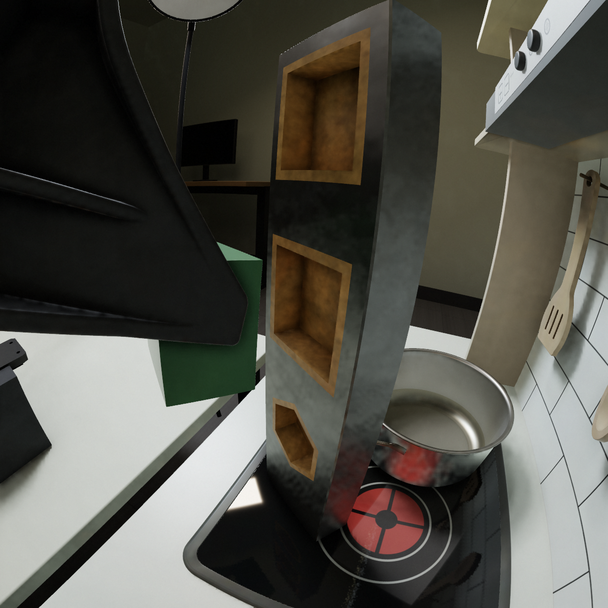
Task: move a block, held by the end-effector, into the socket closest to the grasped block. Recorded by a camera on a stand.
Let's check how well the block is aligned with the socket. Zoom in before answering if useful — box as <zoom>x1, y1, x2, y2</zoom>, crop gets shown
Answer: <zoom>140, 180, 430, 470</zoom>
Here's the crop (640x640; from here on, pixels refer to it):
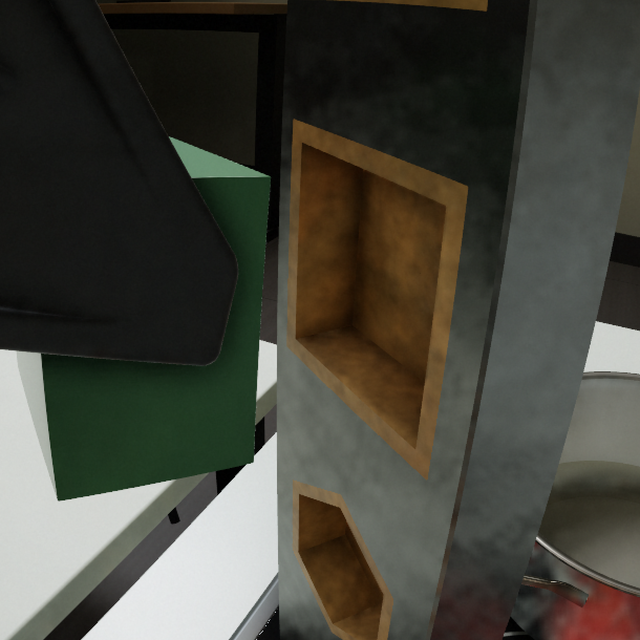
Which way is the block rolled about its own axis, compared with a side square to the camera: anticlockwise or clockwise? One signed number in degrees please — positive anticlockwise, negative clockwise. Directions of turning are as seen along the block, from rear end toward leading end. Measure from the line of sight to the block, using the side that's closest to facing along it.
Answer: -20
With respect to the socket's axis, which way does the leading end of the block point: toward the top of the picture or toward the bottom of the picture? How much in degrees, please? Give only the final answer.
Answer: Down, 5 degrees
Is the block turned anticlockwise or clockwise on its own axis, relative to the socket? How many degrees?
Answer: Anticlockwise, 4 degrees
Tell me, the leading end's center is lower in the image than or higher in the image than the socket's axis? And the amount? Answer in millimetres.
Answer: Higher, 4.7 mm
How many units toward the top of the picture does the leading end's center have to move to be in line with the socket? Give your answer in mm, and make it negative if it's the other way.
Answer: -4.7
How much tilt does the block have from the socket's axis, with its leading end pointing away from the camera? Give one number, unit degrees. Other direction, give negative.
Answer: +3
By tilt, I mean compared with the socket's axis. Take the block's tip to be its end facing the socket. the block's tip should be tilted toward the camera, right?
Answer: yes
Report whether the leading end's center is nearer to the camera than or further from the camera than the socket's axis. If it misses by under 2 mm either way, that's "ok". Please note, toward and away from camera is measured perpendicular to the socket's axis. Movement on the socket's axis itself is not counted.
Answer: ok
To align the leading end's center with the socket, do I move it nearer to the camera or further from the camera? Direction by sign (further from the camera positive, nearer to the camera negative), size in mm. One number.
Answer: +1.3
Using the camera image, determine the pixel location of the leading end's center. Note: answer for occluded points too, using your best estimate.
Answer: (203, 282)
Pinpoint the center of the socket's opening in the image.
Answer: (354, 286)
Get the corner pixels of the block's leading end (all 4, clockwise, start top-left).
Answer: (168, 136), (271, 176), (254, 463), (162, 349)
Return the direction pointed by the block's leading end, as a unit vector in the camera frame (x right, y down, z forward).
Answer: [0.83, -0.08, 0.56]
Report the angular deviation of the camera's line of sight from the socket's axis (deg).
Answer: 60 degrees
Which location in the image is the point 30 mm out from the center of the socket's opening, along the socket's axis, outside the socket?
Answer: (175, 321)
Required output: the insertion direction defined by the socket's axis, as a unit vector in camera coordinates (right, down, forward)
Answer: [0.84, -0.16, 0.52]
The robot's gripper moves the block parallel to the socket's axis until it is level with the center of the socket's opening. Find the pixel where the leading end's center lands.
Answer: (353, 256)
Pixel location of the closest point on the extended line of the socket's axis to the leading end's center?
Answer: (206, 315)
